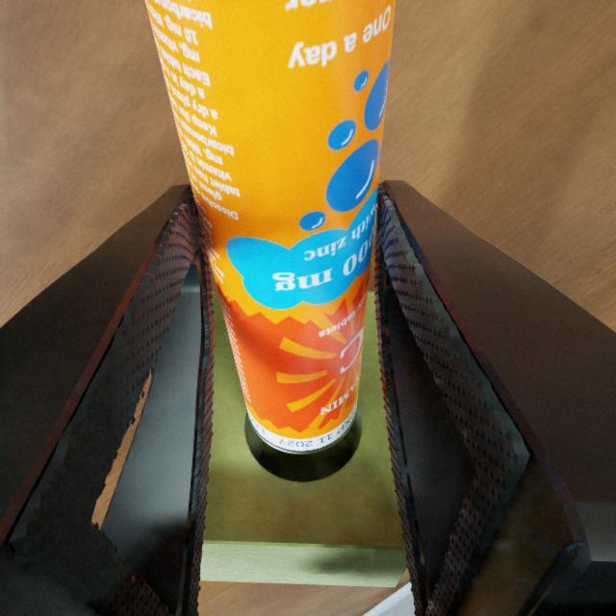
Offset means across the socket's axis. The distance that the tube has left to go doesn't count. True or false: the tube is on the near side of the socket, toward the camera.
False

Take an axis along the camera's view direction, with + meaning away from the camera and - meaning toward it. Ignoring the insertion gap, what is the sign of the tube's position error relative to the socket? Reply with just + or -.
+
